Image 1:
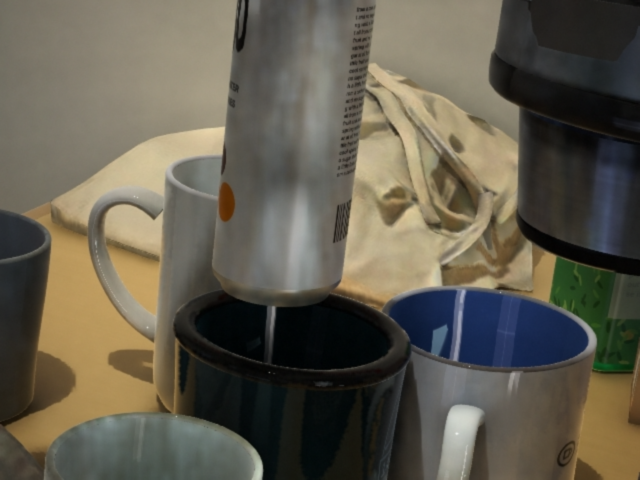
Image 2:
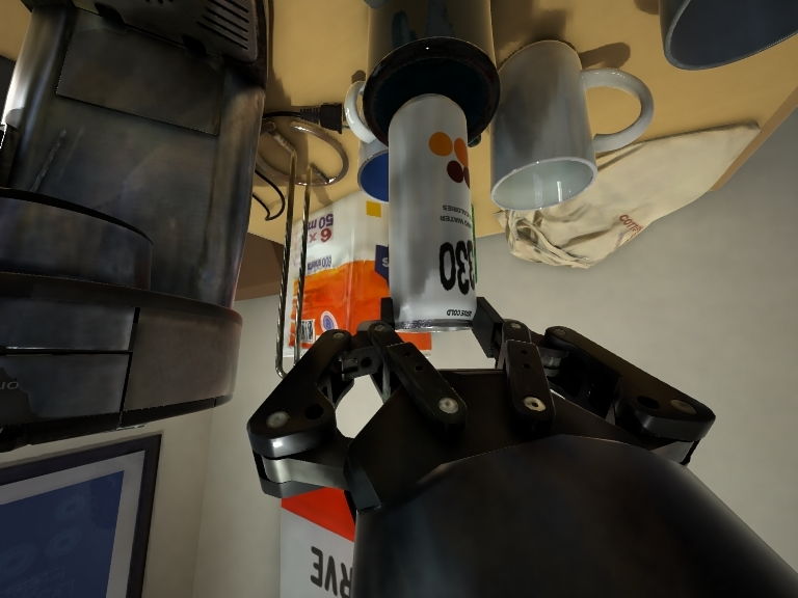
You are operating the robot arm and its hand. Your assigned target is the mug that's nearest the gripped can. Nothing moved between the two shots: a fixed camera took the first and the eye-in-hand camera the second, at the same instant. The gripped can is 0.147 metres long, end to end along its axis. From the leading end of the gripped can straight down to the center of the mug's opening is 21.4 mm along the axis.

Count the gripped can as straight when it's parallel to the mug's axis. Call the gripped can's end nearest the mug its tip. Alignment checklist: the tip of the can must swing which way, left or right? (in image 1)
left
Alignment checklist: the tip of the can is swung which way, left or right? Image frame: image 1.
right
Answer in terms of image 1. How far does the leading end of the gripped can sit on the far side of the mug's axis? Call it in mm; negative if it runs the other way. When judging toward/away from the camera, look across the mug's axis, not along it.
-12.1
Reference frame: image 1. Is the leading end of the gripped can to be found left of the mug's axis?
yes
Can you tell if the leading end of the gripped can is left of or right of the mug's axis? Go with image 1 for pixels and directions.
left
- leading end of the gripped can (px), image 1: (275, 288)
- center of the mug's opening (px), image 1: (292, 328)
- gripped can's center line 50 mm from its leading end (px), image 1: (285, 173)
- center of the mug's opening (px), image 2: (429, 112)
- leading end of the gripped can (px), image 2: (426, 121)
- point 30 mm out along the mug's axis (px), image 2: (429, 147)
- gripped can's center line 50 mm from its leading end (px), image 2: (429, 185)
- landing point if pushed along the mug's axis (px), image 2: (426, 95)
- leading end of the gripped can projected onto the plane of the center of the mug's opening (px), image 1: (269, 336)
